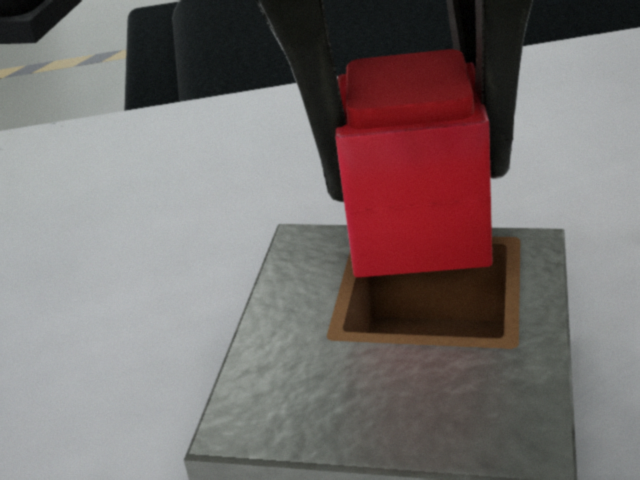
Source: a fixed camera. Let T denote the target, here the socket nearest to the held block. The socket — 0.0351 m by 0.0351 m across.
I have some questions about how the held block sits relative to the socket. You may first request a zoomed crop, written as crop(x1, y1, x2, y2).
crop(220, 100, 590, 470)
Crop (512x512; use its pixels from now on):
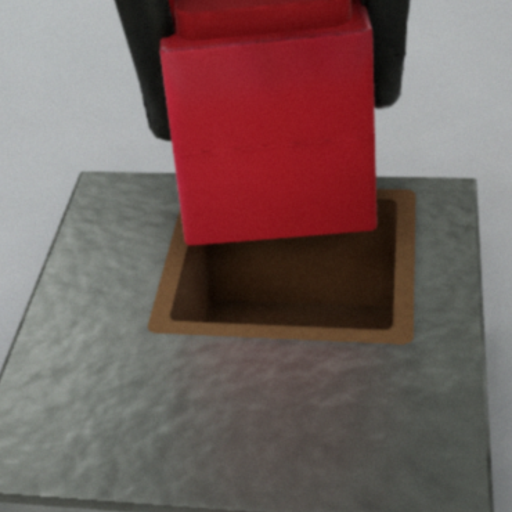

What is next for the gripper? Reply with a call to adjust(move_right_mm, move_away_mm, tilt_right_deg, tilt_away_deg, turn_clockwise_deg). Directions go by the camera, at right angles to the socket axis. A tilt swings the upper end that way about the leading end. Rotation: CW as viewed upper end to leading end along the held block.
adjust(1.7, -13.1, 1, 0, 9)

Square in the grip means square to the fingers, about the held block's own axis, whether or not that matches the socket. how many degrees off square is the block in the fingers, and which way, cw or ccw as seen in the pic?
6° cw

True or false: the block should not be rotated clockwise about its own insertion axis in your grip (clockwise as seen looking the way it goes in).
True

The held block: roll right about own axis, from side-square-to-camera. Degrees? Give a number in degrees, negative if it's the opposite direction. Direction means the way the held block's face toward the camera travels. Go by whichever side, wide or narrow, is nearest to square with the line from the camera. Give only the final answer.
1

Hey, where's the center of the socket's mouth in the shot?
(288, 257)

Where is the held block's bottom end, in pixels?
(274, 184)

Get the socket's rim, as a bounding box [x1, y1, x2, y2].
[168, 195, 397, 330]

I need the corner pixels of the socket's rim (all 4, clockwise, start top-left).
(200, 195), (397, 199), (392, 330), (168, 320)

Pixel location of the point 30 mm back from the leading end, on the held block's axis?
(263, 30)

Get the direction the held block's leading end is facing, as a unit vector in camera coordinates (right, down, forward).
[0.12, 0.82, 0.56]

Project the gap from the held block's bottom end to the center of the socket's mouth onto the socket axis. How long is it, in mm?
6.0 mm

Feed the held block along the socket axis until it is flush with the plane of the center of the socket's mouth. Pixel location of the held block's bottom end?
(276, 212)
